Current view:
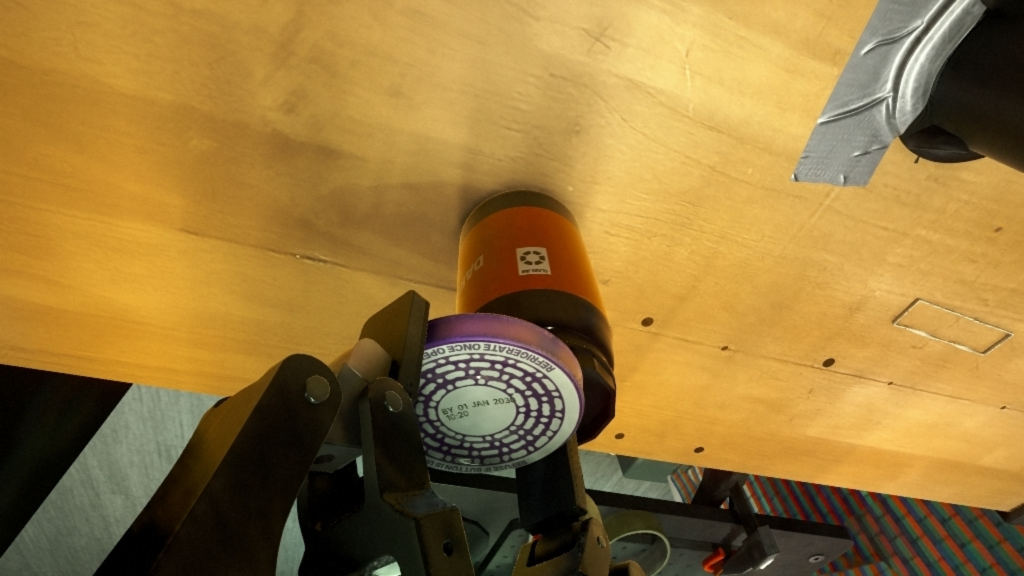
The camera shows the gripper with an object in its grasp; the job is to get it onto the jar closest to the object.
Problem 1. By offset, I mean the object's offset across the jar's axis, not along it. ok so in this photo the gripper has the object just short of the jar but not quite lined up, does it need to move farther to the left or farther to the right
farther to the right
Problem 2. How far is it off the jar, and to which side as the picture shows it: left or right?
22.3 mm to the left
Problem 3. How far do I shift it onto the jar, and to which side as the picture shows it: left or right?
22.3 mm to the right
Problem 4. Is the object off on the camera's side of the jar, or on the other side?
the camera's side
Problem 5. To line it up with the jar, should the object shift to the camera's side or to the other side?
the other side
